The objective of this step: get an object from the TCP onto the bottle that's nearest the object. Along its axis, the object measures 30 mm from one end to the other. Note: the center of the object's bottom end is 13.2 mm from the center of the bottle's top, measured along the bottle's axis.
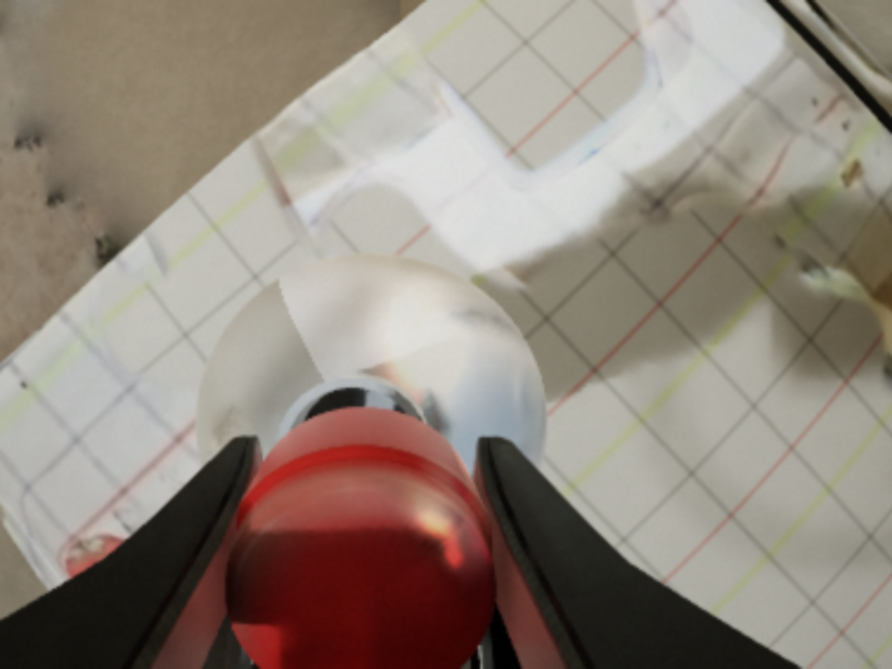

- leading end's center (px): [363, 508]
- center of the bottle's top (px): [352, 451]
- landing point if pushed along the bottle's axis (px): [370, 490]
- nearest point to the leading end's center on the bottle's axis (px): [344, 464]
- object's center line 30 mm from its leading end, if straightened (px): [340, 569]

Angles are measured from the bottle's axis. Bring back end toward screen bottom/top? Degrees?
Toward screen top, 7.3°

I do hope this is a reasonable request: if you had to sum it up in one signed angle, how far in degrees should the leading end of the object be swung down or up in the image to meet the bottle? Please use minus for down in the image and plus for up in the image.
-7.3°

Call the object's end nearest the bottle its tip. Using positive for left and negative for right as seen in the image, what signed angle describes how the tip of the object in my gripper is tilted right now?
3.3°

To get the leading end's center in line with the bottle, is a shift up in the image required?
yes

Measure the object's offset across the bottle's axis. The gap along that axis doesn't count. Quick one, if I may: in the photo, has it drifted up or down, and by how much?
Down, 5.9 mm

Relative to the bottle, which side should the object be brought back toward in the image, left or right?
Left

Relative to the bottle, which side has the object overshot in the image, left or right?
Right
